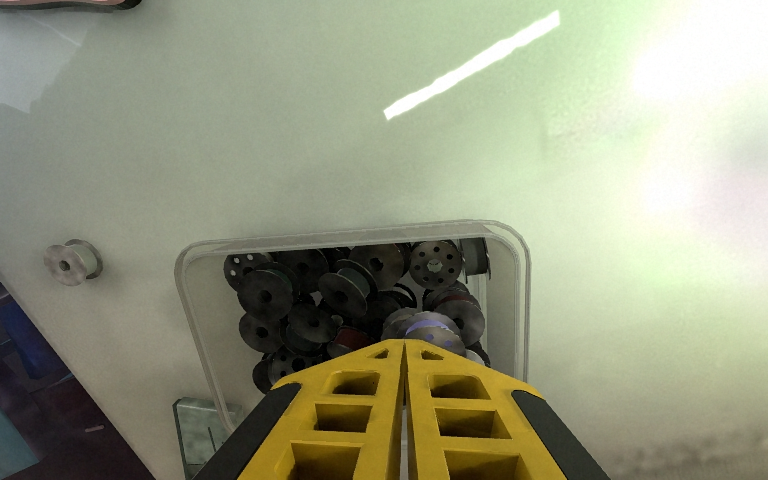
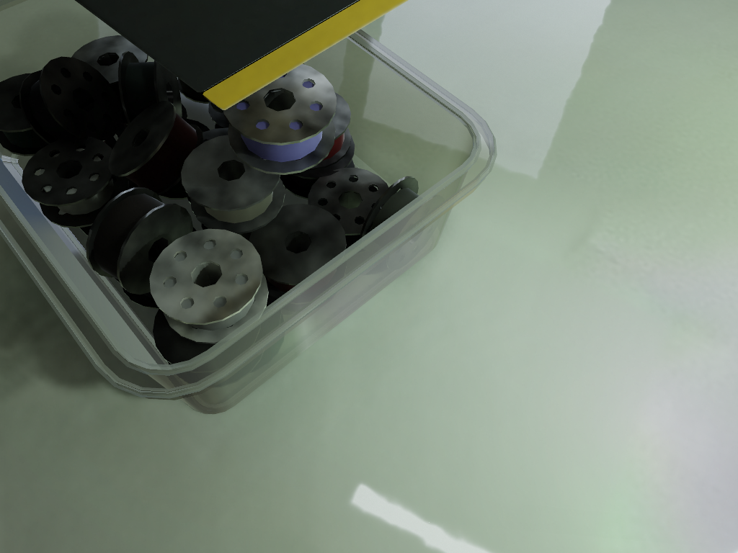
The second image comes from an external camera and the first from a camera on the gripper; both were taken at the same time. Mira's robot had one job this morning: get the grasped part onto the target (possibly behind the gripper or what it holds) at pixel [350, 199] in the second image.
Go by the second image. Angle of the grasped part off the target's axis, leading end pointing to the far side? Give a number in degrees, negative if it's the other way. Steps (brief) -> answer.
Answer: Leading end at [282, 132]
10 mm back along its center line: [279, 94]
If it were straight, that would be at [276, 92]
The difference has a component of 1.9 px to the near side
At about 3.76 px/mm, that's 1.9 / 3.76 = 0.5 mm
Its tail end leans asin(0.5 / 10) = 3° that way, so its leading end points to the far side
So: +3

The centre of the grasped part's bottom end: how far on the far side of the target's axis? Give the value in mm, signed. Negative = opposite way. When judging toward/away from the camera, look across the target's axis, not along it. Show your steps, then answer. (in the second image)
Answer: The second image: leading end at [282, 132], target at [350, 199]
The first image: leading end at [428, 340], target at [434, 265]
Let g be the gap along the axis, d the offset away from the second image's camera, and s the offset to the right in the second image
s ≈ -13.7 mm
In the second image it looks 13.1 mm out along the axis: 0.63 g + 0.77 d + 0.06 s = 13.1
In the first image it looks 23.7 mm out along the axis: 0.38 g - 0.57 d - 0.73 s = 23.7
Solving: g = 28.4 mm, d = -5.1 mm
So: -5.1

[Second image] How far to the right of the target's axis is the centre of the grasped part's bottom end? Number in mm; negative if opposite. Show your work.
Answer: Leading end at [282, 132], target at [350, 199]
Gap along the axis ≈ 28.4 mm
Pushed straight on, it lands at [295, 219]
Its miss has a component of 56.6 px left
Scale that way ≈ 4.12 px/mm
Offset = 56.6 / 4.12 = 13.7 mm
So: -13.7

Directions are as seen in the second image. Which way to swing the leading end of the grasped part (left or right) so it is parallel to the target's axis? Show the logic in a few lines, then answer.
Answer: Leading end at [282, 132]
10 mm back along its center line: [279, 94]
If it were straight, that would be at [276, 92]
The difference has a component of 2.8 px right
At about 5.53 px/mm, that's 2.8 / 5.53 = 0.5 mm
Its tail end leans asin(0.5 / 10) = 3° that way, so its leading end points left
So: right
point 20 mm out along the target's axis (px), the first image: [437, 288]
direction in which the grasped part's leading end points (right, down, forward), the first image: [0.04, -0.29, 0.96]
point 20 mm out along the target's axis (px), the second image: [349, 140]
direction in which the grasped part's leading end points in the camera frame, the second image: [-0.08, 0.48, 0.87]
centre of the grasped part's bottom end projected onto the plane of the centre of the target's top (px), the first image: [427, 298]
